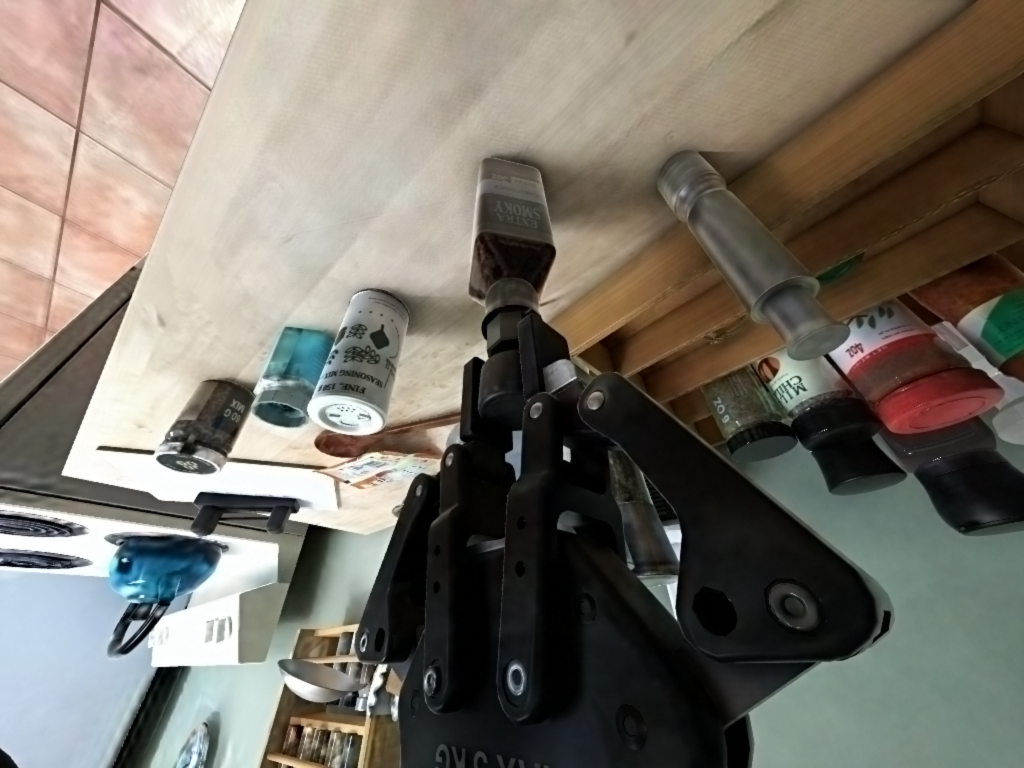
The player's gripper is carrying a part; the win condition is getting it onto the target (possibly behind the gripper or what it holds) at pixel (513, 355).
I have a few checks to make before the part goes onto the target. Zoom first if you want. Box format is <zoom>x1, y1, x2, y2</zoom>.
<zoom>450, 310, 570, 430</zoom>
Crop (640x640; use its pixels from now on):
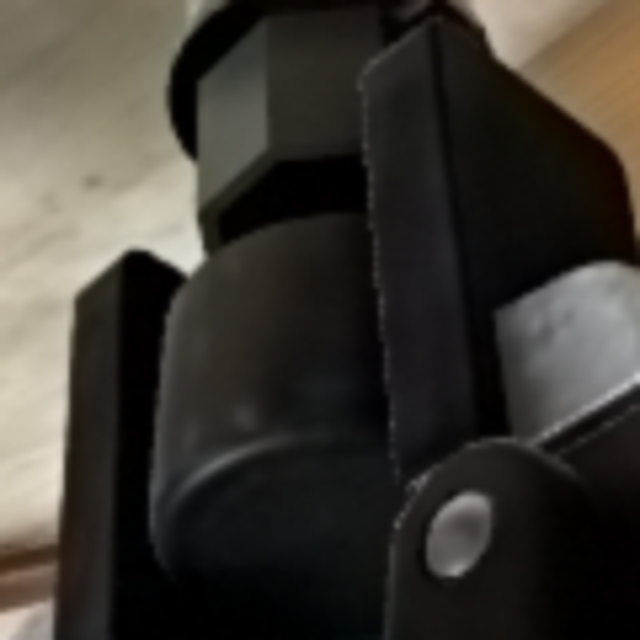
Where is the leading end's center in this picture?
[347, 339]
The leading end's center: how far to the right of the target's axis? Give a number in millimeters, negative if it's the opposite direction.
0.1
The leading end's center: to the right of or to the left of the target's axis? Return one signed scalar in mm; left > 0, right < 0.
-0.1
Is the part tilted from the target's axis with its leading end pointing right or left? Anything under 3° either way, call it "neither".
neither
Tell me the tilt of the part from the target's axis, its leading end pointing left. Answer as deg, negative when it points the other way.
-1
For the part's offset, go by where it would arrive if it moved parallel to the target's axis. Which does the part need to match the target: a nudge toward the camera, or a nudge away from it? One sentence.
It needs a nudge toward the camera.
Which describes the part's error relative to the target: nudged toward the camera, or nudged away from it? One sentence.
It's nudged away from the camera.
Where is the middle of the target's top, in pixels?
[340, 240]
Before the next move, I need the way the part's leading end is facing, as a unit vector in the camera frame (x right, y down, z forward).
[-0.02, -0.78, 0.62]
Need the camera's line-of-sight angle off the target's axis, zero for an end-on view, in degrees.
47
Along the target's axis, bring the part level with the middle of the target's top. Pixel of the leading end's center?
[343, 262]
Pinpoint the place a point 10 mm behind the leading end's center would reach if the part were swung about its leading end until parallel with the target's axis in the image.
[353, 449]
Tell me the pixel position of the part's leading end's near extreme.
[341, 211]
